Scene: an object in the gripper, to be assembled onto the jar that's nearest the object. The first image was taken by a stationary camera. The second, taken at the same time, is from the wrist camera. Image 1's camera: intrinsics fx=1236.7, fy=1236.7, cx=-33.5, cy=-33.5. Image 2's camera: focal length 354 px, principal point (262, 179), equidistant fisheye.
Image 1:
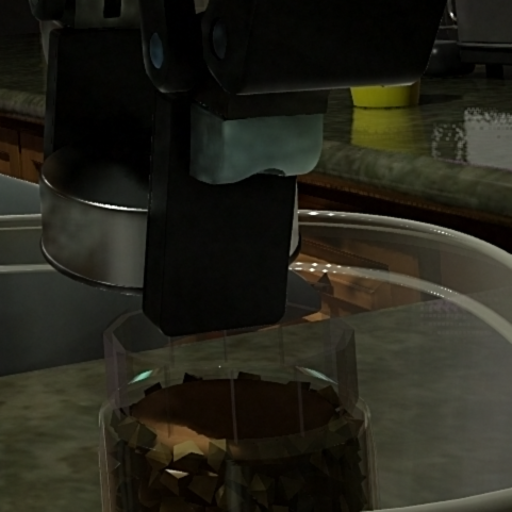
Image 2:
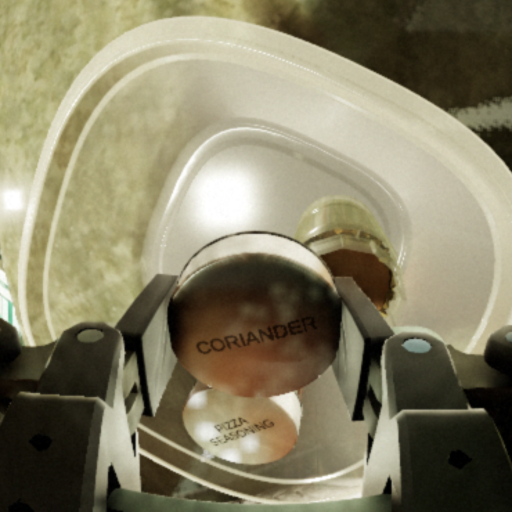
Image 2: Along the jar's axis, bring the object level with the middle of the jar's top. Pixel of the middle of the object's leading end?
(261, 293)
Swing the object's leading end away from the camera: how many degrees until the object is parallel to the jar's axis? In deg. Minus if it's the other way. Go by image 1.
-11
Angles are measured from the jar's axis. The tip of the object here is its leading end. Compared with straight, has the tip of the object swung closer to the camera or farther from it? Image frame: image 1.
farther
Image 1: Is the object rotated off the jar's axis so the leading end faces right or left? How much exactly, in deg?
Left, 1°
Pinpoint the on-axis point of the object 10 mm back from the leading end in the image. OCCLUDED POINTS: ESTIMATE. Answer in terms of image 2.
(256, 326)
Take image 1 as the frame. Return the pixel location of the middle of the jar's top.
(226, 329)
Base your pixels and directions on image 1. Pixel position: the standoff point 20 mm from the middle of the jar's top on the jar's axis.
(217, 199)
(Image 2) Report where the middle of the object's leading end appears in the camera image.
(256, 306)
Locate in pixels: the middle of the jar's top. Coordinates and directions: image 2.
(343, 305)
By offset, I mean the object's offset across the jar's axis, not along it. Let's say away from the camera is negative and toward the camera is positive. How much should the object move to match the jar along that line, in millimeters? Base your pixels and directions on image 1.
+22.9 mm
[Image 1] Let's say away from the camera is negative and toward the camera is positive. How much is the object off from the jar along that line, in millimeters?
-22.9 mm
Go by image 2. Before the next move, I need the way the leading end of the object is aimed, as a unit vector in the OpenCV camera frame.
[-0.01, -0.17, 0.99]
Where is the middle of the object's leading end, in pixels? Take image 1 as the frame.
(168, 242)
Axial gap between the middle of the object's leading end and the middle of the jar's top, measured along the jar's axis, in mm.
8.7 mm
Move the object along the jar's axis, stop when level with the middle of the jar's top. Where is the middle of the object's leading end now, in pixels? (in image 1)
(172, 292)
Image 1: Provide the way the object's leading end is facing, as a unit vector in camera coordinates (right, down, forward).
[0.08, 0.98, 0.18]
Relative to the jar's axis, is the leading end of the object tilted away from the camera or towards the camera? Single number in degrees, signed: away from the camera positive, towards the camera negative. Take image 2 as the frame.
-2
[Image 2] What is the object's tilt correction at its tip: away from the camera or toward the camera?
The tip needs 2° away from the camera.
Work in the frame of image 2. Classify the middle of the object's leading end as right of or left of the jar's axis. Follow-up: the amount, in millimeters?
Left, 24.3 mm
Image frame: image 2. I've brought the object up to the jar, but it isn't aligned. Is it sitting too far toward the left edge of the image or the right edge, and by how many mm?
The left edge, 24.3 mm
